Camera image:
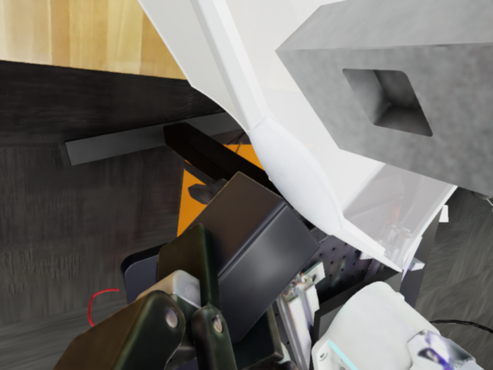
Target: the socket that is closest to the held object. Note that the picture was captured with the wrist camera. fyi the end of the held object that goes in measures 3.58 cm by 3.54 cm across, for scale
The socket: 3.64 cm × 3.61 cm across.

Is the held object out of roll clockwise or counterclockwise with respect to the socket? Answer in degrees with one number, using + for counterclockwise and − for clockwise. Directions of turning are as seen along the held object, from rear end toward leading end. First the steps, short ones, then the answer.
Across its leading end, its midline runs from (258, 182) to (297, 229)
Matched to the socket, that would run from (256, 181) to (299, 231)
So it's rolled about 6° clockwise
=> -6
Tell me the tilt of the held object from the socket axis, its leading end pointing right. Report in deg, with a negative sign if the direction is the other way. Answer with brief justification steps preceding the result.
Leading end at (279, 207)
30 mm back along its center line: (231, 260)
If it were straight, that would be at (231, 260)
The difference has a component of 0.1 px right
At about 2.4 px/mm, that's 0.1 / 2.4 = 0.0 mm
Its rear end leans asin(0.0 / 30) = 0° that way
=> 0
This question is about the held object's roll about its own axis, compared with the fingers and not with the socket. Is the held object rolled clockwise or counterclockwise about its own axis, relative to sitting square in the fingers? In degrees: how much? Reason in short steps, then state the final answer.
Across its leading end, its midline runs from (258, 182) to (297, 229)
Square in the fingers, that would run from (257, 181) to (298, 230)
So it's rolled about 2° clockwise
=> 2° clockwise
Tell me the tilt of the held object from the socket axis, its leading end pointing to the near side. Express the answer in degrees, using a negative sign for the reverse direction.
-1
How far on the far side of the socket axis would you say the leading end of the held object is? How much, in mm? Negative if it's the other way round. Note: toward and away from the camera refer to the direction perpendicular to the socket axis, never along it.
1.8
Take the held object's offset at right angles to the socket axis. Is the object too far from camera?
Yes
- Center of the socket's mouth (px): (385, 101)
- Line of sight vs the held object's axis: 81°
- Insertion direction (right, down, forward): [0.68, -0.73, 0.11]
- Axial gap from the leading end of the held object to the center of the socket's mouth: 66.6 mm
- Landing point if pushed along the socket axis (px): (378, 98)
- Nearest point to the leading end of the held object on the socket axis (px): (285, 212)
